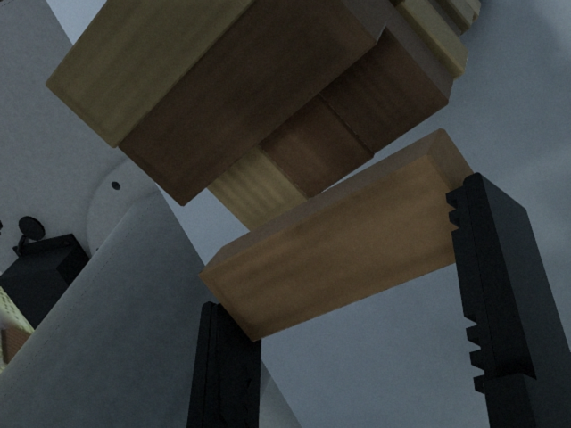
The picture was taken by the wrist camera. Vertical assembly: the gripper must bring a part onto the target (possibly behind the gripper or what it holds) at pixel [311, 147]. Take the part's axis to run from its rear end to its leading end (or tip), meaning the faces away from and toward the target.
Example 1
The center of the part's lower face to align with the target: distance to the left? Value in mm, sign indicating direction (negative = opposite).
15.6
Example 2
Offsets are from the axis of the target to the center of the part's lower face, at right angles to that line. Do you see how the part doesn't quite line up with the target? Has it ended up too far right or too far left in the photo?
It's ended up too far right.
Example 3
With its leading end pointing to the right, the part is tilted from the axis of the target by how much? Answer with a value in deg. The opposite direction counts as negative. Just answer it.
6
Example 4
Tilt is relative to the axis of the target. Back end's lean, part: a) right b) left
b
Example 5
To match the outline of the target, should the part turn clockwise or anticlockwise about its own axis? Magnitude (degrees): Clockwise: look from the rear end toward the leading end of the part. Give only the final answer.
anticlockwise, 5°
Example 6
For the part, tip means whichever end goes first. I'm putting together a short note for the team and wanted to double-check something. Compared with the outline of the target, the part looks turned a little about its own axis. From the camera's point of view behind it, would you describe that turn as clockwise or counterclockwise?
Clockwise
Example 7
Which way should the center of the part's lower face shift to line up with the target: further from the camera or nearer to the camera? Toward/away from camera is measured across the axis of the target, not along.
nearer
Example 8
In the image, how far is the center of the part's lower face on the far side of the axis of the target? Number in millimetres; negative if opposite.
6.5
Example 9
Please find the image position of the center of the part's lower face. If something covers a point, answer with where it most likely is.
(345, 232)
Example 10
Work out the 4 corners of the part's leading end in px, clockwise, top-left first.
(221, 246), (443, 125), (503, 213), (273, 311)
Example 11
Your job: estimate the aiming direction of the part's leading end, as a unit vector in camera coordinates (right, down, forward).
[0.39, -0.50, 0.77]
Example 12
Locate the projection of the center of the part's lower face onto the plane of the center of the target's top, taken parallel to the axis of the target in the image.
(360, 193)
